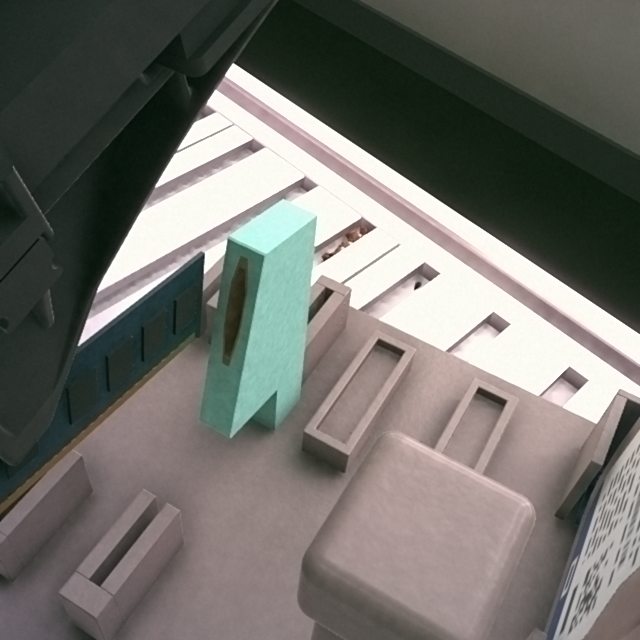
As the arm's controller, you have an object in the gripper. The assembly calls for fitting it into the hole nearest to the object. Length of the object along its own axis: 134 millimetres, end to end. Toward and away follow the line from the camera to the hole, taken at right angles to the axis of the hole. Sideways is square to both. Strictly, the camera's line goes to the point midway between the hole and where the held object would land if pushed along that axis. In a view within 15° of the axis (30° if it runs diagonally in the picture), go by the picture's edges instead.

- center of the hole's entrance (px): (234, 313)
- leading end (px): (200, 294)
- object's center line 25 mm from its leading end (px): (142, 344)
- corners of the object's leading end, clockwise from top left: (200, 251), (205, 253), (200, 334), (196, 331)
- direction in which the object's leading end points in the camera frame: [0.49, -0.53, 0.69]
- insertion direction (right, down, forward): [0.46, -0.45, 0.77]
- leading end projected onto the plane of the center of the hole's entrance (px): (205, 290)
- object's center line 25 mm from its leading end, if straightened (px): (143, 336)
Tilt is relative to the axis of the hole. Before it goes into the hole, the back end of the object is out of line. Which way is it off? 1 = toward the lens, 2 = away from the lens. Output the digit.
2
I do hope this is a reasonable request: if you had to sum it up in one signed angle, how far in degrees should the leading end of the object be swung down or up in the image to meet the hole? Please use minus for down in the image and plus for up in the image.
-3°
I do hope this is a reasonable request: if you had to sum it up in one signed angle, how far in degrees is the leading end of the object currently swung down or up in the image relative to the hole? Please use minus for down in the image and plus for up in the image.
+3°
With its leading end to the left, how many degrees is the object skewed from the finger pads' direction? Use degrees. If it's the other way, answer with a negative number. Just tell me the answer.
0
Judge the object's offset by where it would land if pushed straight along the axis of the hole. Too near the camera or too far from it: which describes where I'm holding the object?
Too far from it.
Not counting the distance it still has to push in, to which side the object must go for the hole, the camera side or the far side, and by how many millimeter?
To the camera side, 3 mm.
